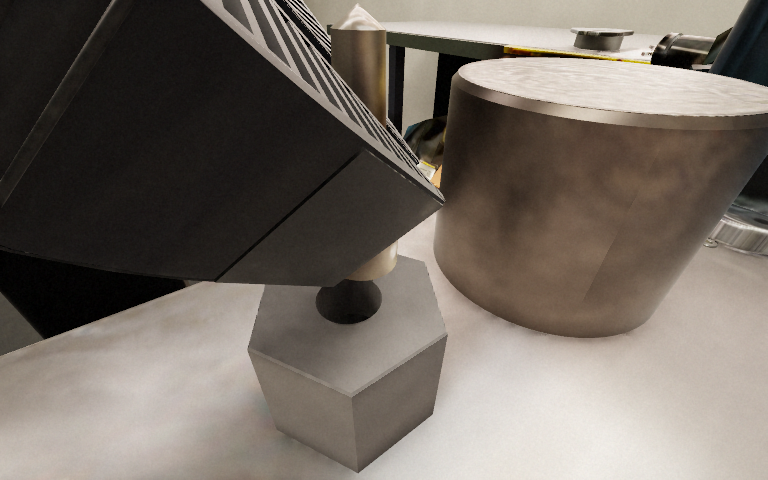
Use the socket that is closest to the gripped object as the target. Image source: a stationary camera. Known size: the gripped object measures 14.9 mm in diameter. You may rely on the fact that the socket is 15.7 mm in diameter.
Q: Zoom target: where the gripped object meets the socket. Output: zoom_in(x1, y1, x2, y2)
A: zoom_in(160, 0, 620, 460)
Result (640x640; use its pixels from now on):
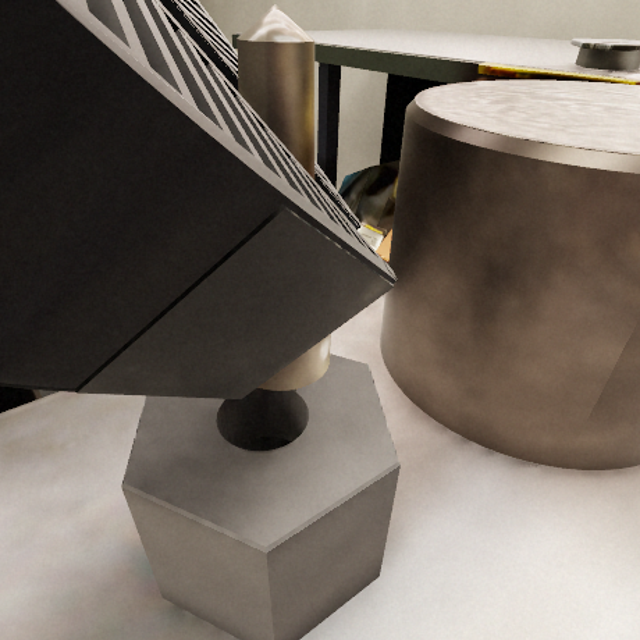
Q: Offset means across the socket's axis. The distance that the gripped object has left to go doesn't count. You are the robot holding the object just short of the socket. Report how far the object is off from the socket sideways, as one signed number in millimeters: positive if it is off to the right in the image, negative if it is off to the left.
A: +3.5 mm
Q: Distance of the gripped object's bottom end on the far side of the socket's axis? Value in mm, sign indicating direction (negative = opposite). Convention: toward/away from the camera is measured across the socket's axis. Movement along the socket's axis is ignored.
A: -0.6
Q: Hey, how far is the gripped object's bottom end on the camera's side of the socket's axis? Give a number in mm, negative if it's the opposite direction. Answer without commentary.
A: +0.6
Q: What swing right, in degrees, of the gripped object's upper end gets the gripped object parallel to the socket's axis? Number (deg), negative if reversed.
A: -1
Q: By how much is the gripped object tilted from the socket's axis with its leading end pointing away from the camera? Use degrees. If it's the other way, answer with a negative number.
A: -1
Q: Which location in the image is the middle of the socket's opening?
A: (263, 414)
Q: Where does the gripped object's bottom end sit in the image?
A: (281, 358)
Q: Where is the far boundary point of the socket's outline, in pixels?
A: (262, 384)
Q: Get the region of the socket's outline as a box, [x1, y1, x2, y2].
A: [216, 383, 309, 451]
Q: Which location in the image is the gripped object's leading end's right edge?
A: (329, 355)
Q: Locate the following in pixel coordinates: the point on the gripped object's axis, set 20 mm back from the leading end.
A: (279, 236)
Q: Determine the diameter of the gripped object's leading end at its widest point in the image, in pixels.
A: 97
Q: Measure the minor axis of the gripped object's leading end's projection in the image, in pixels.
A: 60
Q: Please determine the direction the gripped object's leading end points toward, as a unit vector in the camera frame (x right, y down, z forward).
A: [-0.02, 0.82, 0.57]
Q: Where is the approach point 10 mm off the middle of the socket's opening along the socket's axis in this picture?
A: (259, 370)
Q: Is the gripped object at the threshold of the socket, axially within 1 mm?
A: no
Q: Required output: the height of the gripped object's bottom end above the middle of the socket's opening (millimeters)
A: 12.7
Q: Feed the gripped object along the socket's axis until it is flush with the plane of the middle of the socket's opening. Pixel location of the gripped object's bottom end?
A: (283, 416)
